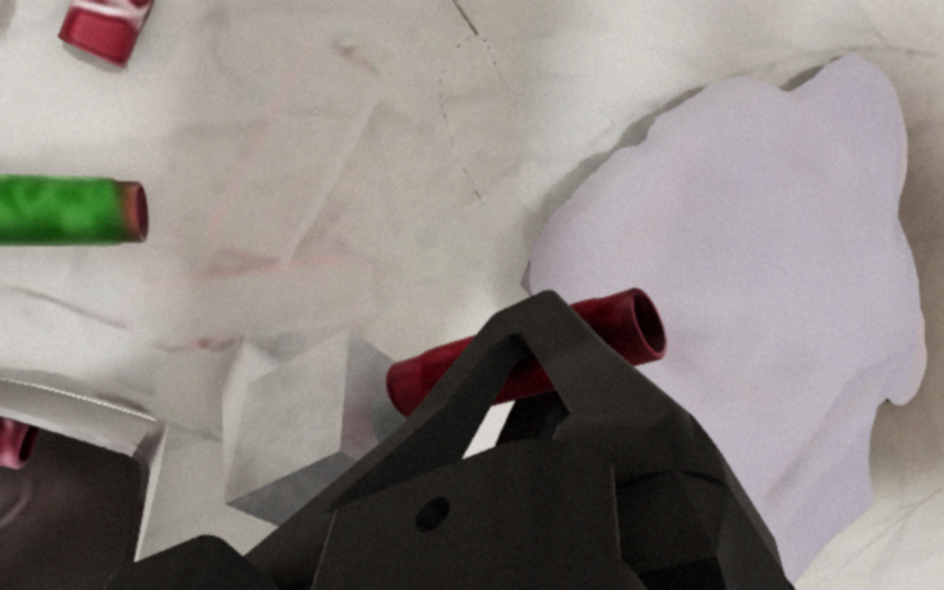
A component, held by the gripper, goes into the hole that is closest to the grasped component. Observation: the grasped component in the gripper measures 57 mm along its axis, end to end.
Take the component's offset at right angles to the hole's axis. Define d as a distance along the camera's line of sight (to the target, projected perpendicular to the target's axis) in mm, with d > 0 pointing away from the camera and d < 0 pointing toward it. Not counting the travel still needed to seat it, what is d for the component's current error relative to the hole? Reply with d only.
2.1
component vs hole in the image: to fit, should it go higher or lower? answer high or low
low
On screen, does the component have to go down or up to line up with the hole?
Down
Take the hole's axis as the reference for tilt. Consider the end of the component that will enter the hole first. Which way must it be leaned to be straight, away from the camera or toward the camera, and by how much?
Toward the camera, 6°
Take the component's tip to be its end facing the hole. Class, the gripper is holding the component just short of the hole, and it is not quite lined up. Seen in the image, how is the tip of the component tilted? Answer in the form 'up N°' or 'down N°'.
up 8°
